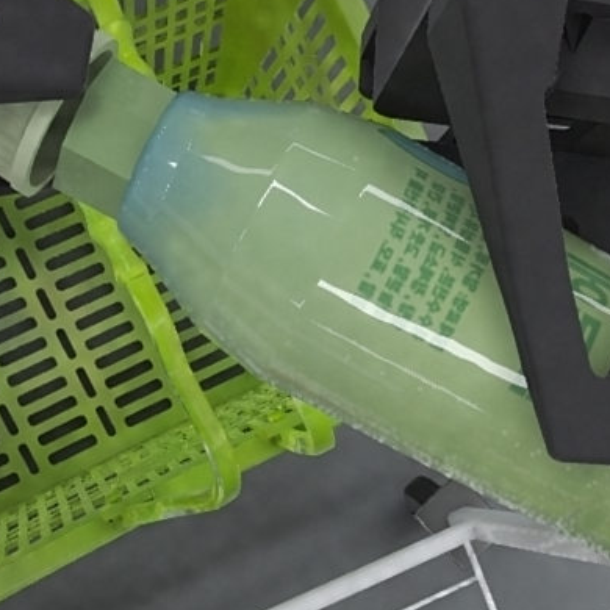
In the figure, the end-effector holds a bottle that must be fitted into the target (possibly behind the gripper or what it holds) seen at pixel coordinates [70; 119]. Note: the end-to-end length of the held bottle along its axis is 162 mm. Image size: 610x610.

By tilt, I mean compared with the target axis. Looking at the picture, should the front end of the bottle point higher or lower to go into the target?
higher

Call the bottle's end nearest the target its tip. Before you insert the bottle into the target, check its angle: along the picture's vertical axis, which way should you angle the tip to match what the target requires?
Up

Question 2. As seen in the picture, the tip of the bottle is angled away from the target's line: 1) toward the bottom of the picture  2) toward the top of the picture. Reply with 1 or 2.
1
